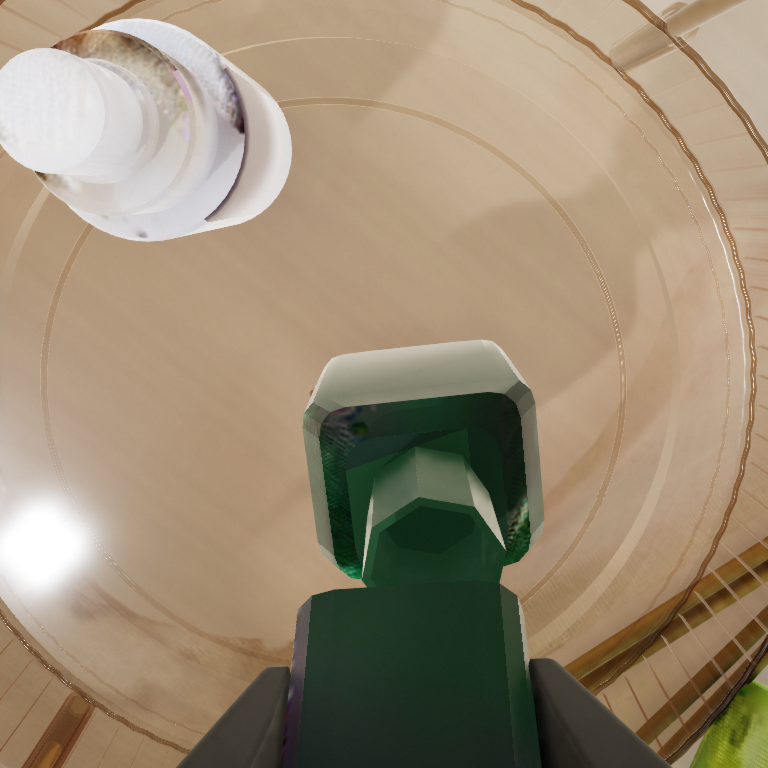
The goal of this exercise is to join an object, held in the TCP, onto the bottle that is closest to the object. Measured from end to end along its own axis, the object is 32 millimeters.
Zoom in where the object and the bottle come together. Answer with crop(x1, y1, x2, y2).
crop(190, 378, 580, 768)
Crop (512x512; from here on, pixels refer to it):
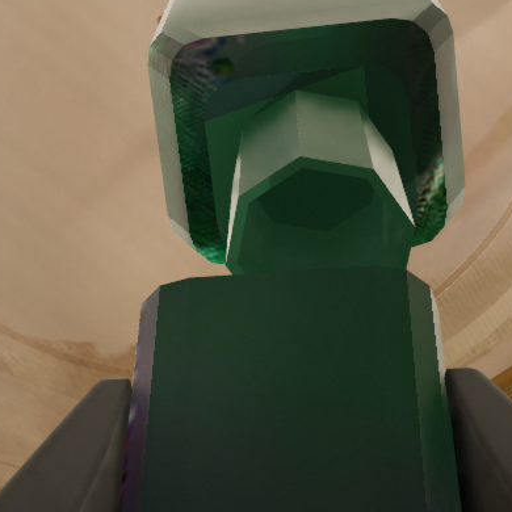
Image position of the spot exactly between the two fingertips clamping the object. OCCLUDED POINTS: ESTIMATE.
(289, 426)
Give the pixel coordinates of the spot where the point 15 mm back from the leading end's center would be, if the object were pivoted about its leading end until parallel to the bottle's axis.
(297, 467)
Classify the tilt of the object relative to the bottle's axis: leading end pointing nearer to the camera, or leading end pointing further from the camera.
Nearer
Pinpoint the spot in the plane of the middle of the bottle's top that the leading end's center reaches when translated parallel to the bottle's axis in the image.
(290, 274)
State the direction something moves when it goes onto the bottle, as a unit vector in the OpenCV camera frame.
[0.01, -0.21, 0.98]
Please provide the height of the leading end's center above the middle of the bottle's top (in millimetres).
26.4 mm
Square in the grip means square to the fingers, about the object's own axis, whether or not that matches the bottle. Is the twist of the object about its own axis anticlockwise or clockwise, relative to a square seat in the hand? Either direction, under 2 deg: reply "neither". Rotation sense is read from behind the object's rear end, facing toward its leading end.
Anticlockwise
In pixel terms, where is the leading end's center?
(294, 382)
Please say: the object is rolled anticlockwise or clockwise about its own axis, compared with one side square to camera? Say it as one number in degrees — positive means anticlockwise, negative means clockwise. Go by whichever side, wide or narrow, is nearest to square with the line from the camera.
4.6
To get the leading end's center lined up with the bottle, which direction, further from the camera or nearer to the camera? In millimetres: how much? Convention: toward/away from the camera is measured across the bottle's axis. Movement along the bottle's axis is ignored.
Nearer, 3.4 mm
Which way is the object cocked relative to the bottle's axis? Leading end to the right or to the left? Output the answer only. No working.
Right
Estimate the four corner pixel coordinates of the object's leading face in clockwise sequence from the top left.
(129, 281), (436, 261), (445, 475), (168, 490)
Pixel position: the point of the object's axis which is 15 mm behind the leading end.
(295, 500)
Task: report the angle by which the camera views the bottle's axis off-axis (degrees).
23.4 deg
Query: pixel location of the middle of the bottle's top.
(320, 246)
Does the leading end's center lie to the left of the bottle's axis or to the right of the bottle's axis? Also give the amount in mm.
Left, 3.9 mm
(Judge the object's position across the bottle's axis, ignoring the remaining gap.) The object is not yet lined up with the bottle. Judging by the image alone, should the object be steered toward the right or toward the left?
Toward the right
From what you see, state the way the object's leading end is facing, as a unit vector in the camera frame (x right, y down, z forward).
[0.02, -0.44, 0.90]
